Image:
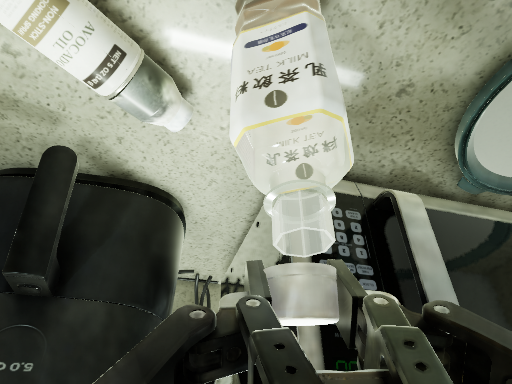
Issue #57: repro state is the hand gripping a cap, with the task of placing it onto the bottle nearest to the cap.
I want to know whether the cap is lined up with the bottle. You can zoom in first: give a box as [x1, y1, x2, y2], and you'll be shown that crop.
[220, 200, 370, 350]
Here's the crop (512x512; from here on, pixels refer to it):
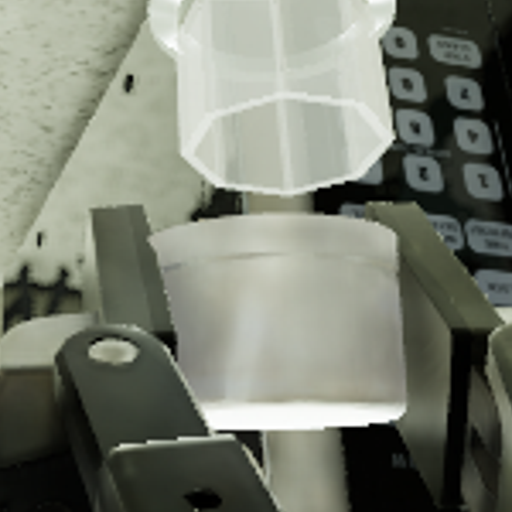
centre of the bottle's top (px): (286, 147)
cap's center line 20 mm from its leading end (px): (277, 403)
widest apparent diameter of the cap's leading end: 252 px
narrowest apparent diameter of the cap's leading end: 44 px
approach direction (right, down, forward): [-0.01, -0.79, 0.61]
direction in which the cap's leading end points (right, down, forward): [-0.01, -0.93, 0.38]
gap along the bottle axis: 8 mm
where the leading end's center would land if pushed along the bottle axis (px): (263, 179)
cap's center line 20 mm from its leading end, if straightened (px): (282, 394)
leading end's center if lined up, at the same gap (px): (292, 206)

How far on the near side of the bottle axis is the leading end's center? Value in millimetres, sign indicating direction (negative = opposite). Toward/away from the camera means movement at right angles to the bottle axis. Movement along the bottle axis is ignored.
-8

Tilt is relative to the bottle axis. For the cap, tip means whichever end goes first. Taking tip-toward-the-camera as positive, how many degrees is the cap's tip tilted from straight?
15 degrees

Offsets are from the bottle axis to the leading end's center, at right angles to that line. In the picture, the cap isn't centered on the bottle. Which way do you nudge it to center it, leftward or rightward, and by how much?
Rightward, 3 mm

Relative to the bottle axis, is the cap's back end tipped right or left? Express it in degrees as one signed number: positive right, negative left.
-2
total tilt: 15 degrees
